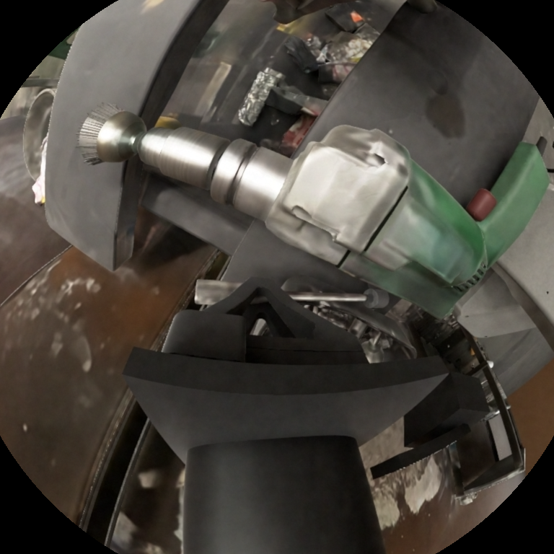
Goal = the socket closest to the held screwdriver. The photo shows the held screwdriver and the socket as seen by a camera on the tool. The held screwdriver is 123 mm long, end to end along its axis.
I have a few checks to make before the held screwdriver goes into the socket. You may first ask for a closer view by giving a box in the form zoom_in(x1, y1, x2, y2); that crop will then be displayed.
zoom_in(310, 270, 410, 370)
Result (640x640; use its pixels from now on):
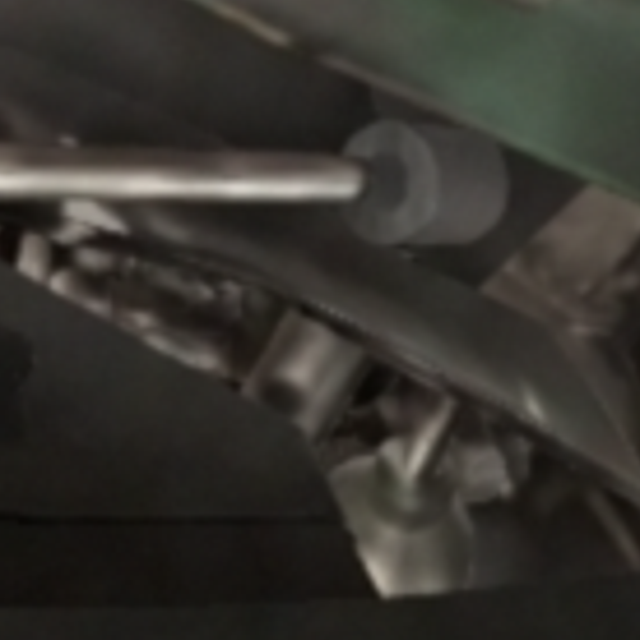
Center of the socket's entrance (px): (384, 182)
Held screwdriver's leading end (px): (365, 178)
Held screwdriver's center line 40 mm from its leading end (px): (75, 171)
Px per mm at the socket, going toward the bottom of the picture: 8.1
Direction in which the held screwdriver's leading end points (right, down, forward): [0.96, 0.06, 0.26]
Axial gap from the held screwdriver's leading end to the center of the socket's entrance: 4.0 mm
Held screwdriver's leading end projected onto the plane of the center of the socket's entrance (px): (382, 179)
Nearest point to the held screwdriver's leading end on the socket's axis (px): (368, 182)
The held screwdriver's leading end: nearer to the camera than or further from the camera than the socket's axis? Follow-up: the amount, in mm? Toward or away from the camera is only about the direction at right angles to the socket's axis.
Further, 0.4 mm
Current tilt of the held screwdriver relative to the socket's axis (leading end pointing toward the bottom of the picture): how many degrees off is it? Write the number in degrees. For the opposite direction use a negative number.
-1
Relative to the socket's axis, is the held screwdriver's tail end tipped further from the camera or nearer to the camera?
Further
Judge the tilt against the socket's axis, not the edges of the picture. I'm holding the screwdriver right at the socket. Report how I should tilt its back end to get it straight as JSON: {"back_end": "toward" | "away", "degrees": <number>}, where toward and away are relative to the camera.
{"back_end": "toward", "degrees": 20}
